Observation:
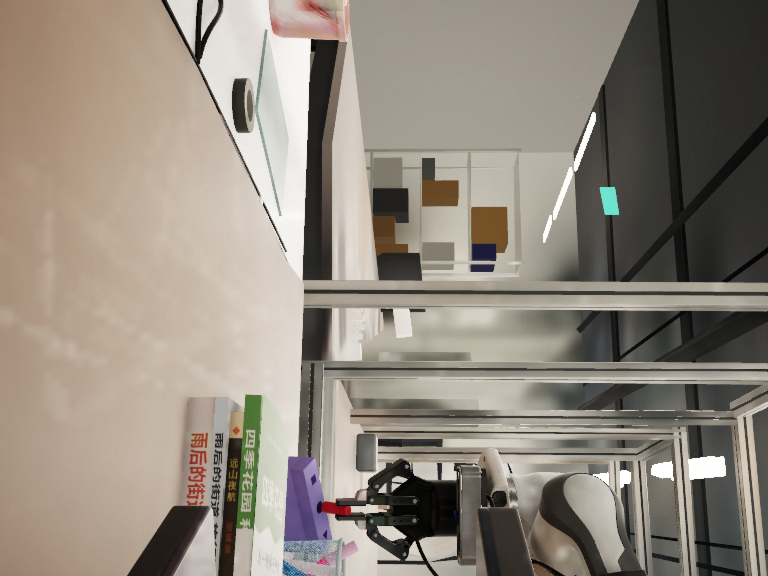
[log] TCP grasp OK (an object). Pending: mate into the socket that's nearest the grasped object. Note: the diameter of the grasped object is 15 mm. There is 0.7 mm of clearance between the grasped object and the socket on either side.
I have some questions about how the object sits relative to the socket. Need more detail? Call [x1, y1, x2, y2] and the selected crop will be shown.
[280, 450, 380, 550]
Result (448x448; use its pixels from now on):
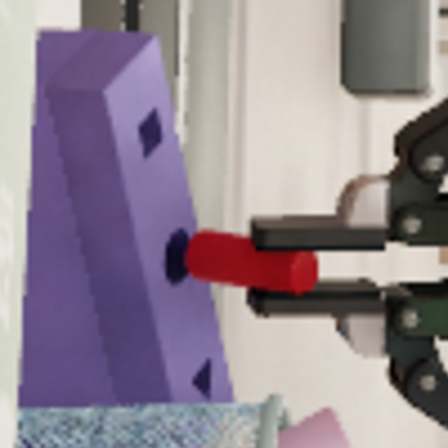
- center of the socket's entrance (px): x=177, y=257
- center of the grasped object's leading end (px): x=198, y=254
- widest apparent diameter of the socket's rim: 57 px
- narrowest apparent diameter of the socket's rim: 27 px
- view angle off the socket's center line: 60°
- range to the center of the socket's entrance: 120.9 cm
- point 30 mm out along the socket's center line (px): x=265, y=268
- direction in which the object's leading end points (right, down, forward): [-0.84, 0.01, 0.54]
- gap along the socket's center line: 5.6 mm
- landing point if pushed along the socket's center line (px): x=181, y=252
